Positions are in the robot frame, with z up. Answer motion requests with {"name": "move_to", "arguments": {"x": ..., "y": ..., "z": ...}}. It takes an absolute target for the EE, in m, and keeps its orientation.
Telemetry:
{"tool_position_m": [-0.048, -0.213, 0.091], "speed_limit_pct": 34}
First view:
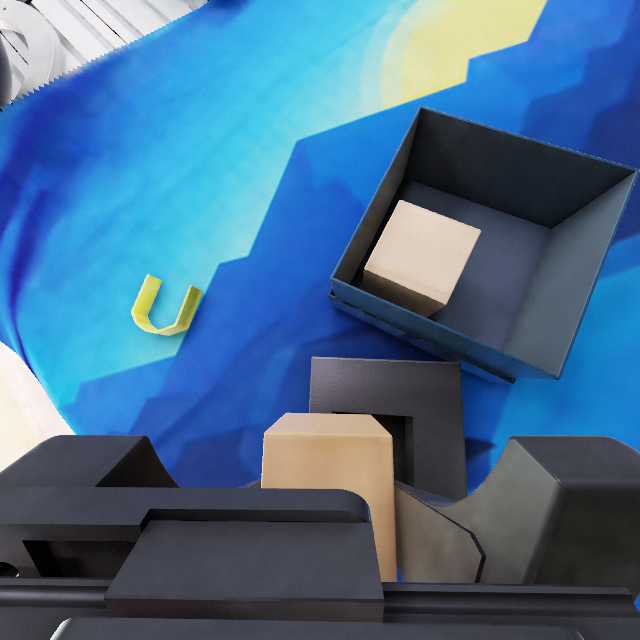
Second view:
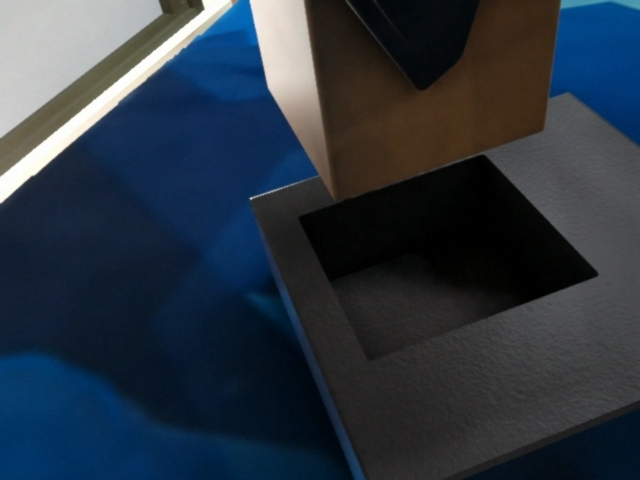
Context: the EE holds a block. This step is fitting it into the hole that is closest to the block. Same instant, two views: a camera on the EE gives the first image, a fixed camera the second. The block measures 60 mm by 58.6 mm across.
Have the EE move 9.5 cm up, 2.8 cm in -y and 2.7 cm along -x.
{"name": "move_to", "arguments": {"x": -0.075, "y": -0.241, "z": 0.186}}

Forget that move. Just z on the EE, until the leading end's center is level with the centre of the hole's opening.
{"name": "move_to", "arguments": {"x": -0.048, "y": -0.213, "z": 0.065}}
